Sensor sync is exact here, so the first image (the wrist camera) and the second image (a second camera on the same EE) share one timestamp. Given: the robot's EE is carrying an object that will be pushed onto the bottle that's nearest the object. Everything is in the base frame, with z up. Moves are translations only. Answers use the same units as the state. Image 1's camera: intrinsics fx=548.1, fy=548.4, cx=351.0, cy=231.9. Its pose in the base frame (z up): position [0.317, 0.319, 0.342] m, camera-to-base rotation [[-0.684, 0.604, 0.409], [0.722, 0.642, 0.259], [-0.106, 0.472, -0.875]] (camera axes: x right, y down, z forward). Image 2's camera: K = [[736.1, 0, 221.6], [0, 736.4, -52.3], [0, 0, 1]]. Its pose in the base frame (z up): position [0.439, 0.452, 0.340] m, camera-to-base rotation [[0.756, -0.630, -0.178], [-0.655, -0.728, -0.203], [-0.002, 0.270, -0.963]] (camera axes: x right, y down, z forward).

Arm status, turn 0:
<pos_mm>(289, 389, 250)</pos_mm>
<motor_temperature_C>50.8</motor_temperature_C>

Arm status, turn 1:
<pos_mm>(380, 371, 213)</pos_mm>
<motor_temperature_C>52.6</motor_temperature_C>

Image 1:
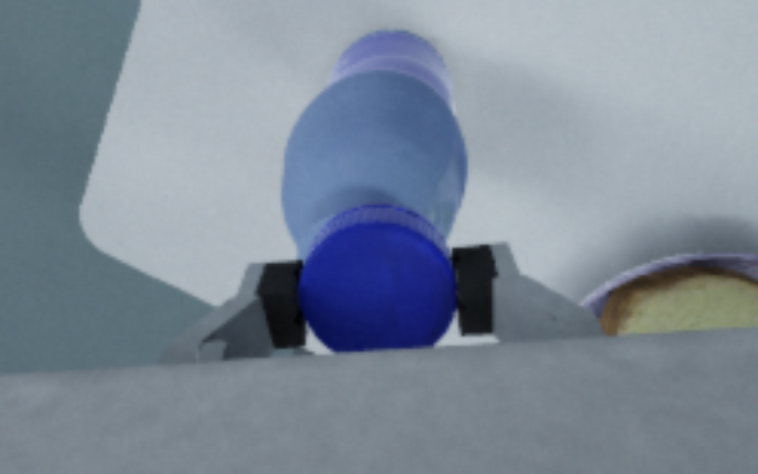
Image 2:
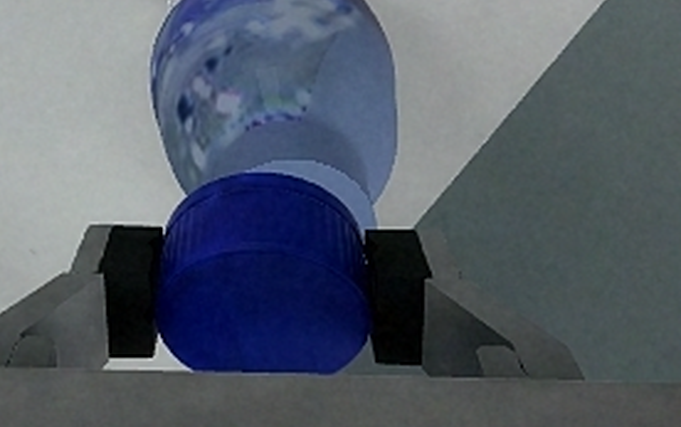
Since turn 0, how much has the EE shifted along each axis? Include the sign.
(91, -18, -37)
